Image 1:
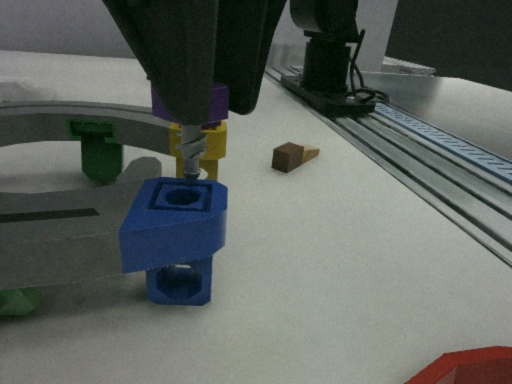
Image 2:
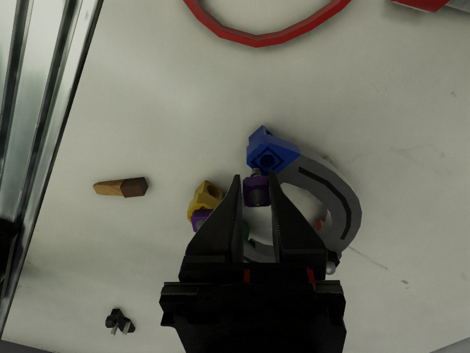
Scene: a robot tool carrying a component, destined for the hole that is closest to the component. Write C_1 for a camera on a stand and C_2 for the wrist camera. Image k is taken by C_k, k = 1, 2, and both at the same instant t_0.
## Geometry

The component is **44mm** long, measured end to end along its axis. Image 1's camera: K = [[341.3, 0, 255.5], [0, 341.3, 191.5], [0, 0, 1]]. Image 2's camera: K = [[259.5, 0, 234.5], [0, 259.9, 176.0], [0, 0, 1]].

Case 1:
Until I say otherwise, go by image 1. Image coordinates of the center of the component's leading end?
(191, 177)

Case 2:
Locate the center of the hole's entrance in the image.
(181, 195)

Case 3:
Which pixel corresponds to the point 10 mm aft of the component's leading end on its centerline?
(191, 152)

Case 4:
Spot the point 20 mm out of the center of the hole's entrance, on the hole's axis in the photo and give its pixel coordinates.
(181, 141)

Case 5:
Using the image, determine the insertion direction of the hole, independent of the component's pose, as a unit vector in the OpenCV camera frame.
[-0.09, 0.88, 0.47]

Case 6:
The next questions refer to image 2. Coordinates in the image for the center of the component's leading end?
(256, 169)

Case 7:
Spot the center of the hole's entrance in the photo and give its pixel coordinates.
(267, 161)

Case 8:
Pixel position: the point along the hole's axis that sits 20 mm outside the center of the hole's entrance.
(269, 175)

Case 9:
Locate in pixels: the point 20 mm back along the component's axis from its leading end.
(257, 184)

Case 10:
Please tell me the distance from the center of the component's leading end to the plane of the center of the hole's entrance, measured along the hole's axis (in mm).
1.7

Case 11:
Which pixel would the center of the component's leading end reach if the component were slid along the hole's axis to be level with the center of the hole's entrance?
(256, 168)

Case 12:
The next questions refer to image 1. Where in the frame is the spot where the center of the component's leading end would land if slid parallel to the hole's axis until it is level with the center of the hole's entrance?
(191, 181)

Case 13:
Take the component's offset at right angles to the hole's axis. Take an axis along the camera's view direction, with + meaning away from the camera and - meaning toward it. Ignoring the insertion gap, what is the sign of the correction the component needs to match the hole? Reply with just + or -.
-

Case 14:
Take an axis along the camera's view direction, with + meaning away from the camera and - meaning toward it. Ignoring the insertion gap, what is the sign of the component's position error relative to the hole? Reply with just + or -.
+

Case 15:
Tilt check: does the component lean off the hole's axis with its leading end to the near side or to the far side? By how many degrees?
2° to the near side

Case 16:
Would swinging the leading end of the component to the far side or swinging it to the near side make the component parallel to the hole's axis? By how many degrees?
2° to the far side

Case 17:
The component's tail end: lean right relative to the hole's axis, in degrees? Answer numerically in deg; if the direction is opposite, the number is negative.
-1

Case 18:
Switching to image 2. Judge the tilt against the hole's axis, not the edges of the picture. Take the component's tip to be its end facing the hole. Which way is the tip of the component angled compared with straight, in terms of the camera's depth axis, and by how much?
Toward the camera, 2°

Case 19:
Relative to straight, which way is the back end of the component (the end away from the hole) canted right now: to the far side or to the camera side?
Far side
